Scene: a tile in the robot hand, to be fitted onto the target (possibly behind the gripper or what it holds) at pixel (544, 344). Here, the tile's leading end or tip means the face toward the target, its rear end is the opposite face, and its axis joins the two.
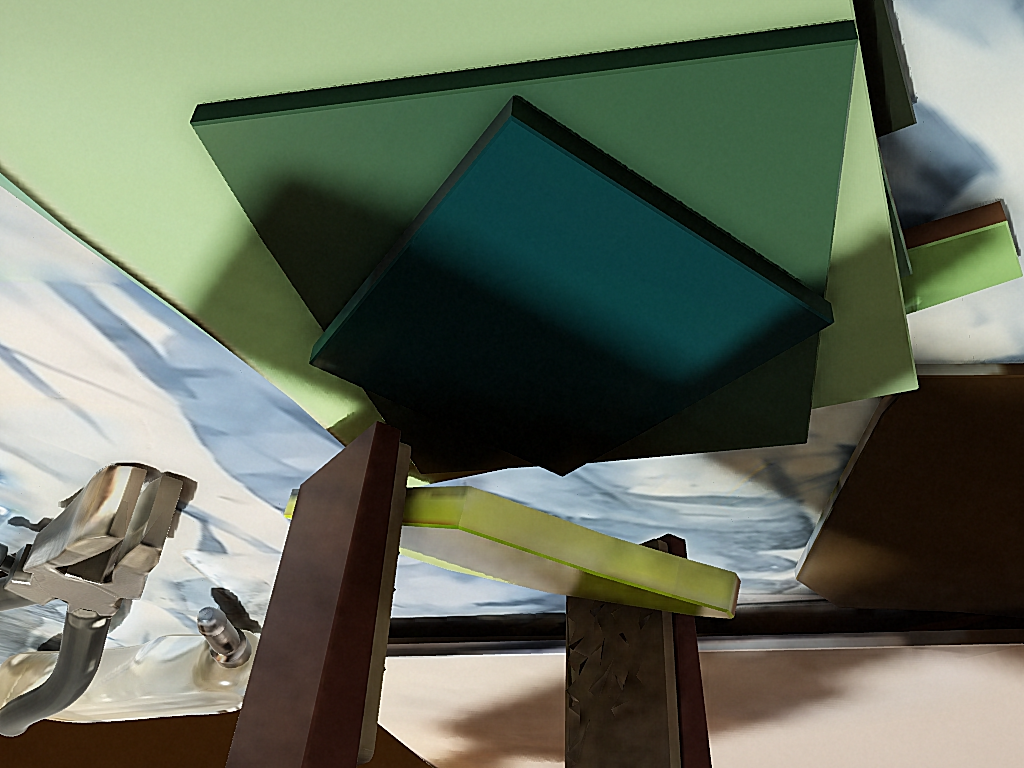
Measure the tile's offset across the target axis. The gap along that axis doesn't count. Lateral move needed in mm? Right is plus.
4.1 mm

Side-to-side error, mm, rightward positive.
-4.1 mm

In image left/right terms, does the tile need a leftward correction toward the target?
No

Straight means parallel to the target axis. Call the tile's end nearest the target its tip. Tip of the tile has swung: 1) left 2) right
2

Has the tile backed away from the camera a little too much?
Yes

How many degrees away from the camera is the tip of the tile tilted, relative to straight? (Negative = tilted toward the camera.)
-18°
